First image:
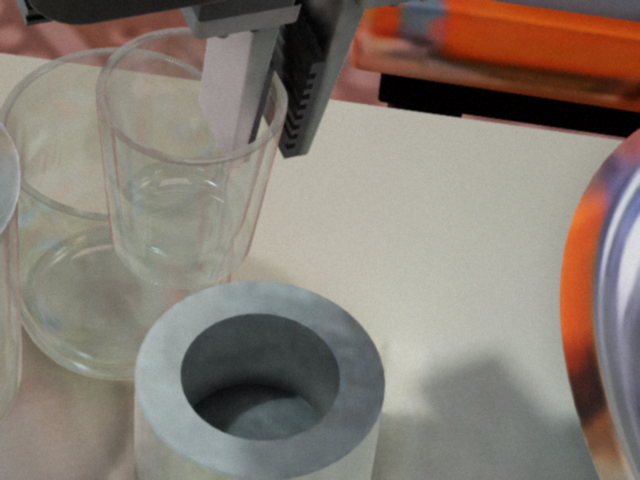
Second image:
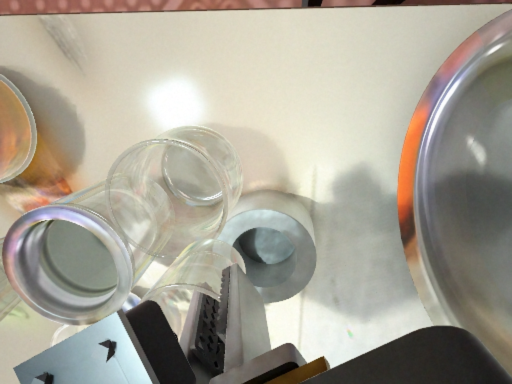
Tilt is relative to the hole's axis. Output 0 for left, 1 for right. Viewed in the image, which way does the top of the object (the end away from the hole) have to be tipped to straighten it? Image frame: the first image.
0
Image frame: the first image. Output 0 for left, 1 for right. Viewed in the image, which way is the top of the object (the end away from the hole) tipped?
1
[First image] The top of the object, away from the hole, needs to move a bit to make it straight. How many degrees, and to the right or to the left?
2° to the left
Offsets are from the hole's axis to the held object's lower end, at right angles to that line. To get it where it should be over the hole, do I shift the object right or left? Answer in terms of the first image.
right
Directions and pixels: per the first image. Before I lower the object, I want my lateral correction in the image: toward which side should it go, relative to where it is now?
The right.
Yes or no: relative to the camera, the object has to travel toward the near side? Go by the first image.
Yes
